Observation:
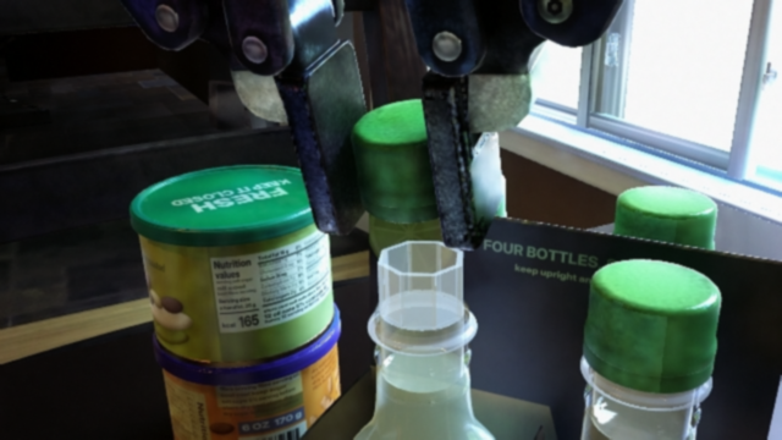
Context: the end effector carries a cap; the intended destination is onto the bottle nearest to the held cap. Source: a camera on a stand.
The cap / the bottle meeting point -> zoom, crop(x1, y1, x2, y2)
crop(270, 80, 540, 350)
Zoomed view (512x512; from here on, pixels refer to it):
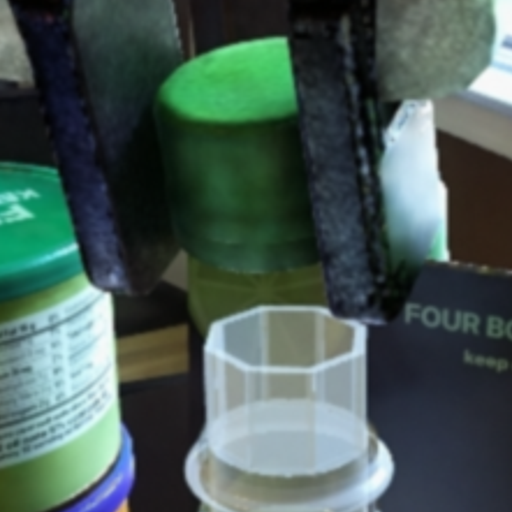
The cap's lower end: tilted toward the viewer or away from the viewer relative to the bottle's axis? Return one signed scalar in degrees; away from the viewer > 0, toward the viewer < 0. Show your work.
If it were straight, the cap would be seen about 71° from end-on
It's seen about 60° from end-on
Its rear end leans 71 - 60 = 11° toward the viewer, so its lower end points away from the viewer
Answer: 11
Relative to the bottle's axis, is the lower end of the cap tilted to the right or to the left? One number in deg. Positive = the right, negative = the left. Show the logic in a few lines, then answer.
Lower end at (281,213)
10 mm back along its center line: (269,138)
If it were straight, that would be at (279,132)
The difference has a component of 10.2 px to the left
At about 8.7 px/mm, that's 10.2 / 8.7 = 1.2 mm
Its rear end leans asin(1.2 / 10) = 7° that way, so its lower end points to the right
Answer: 7
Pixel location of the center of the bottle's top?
(286,337)
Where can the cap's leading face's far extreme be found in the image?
(278,162)
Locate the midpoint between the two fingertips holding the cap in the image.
(262,262)
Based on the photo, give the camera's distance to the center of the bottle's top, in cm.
16.7 cm
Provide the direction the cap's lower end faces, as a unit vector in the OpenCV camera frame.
[0.15, 0.84, 0.52]
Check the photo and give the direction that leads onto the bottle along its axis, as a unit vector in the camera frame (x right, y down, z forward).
[0.03, 0.93, 0.37]
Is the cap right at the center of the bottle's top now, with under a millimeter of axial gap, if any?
no
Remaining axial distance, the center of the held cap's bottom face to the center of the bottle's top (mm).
16.1 mm
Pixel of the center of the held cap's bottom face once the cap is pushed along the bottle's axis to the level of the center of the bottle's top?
(283,337)
